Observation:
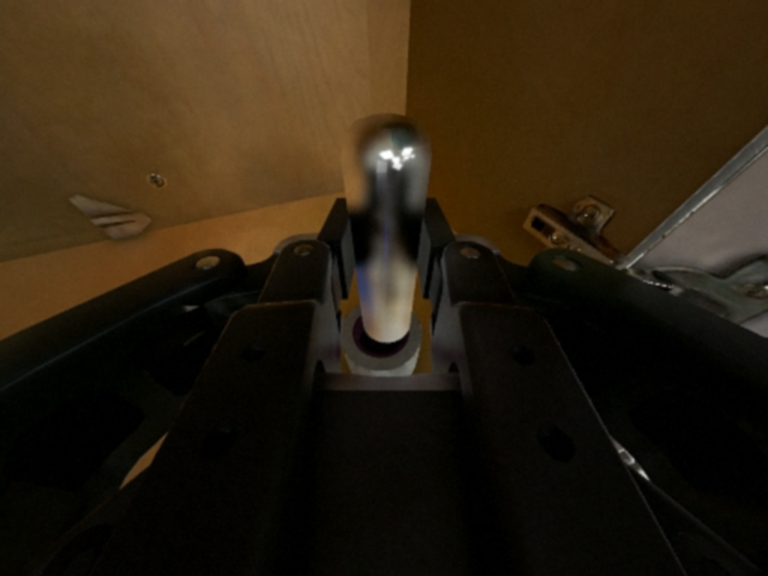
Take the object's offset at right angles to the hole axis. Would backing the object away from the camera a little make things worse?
No
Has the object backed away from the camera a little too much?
No
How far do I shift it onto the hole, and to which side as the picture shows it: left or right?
3.5 mm to the left
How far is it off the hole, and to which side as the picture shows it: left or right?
3.5 mm to the right
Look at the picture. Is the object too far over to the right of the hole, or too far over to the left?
right
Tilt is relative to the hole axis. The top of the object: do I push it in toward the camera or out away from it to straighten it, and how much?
In toward the camera, 4 degrees
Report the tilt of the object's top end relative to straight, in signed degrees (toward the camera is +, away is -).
-4°
